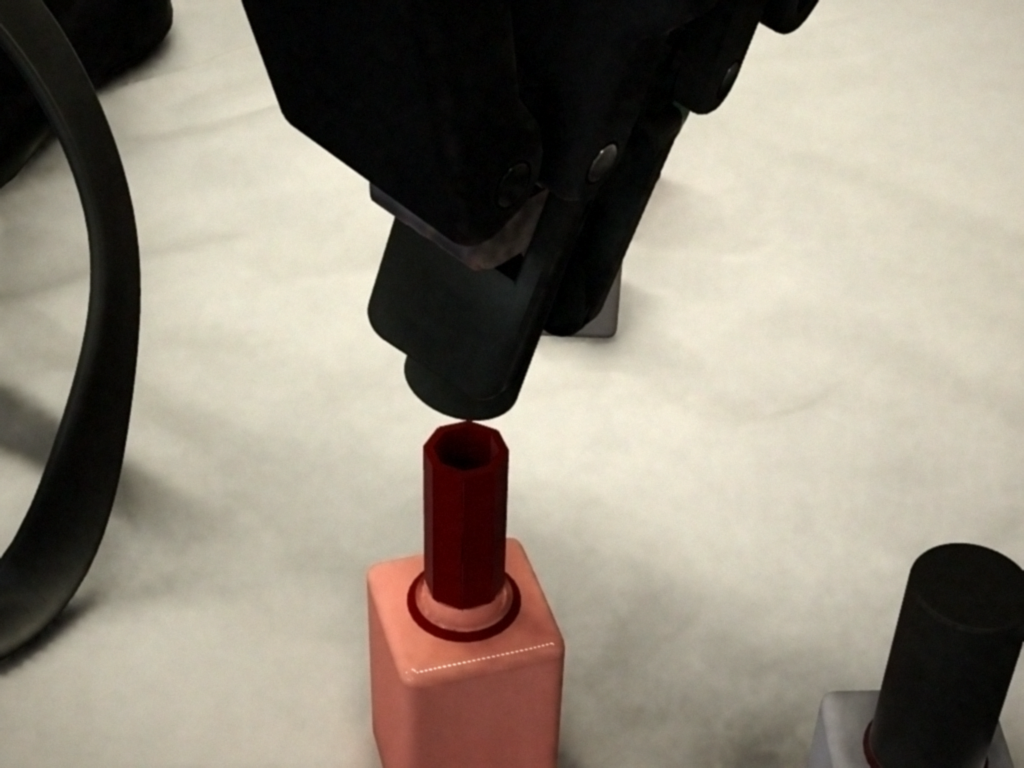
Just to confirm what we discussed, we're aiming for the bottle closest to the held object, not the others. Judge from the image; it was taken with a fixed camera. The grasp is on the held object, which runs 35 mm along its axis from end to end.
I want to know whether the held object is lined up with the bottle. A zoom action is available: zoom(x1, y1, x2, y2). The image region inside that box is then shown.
zoom(340, 330, 560, 550)
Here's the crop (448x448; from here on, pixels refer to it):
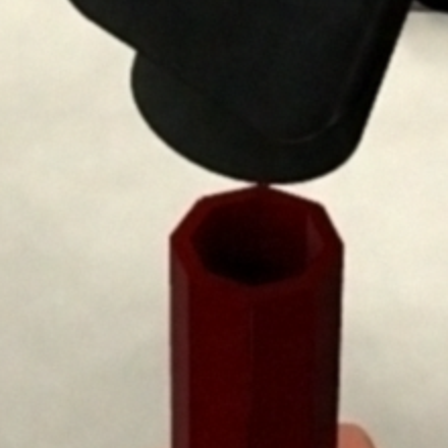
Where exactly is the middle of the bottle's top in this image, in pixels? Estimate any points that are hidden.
(256, 241)
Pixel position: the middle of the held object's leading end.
(246, 101)
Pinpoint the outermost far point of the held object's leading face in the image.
(249, 22)
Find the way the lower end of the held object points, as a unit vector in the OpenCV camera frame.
[-0.26, 0.71, 0.66]
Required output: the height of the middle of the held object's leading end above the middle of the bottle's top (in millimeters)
14.3 mm
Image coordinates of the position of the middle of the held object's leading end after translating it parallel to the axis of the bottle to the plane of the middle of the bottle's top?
(245, 253)
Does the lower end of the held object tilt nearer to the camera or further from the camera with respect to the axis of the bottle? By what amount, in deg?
Further, 3 deg
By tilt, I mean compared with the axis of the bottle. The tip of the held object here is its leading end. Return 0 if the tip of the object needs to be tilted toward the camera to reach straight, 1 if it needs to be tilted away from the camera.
0
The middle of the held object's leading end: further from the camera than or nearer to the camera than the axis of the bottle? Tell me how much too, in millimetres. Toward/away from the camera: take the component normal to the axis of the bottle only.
Nearer, 1.3 mm
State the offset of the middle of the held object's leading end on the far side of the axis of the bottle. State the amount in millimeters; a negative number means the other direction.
-1.3
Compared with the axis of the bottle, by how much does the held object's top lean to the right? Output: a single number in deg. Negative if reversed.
+14
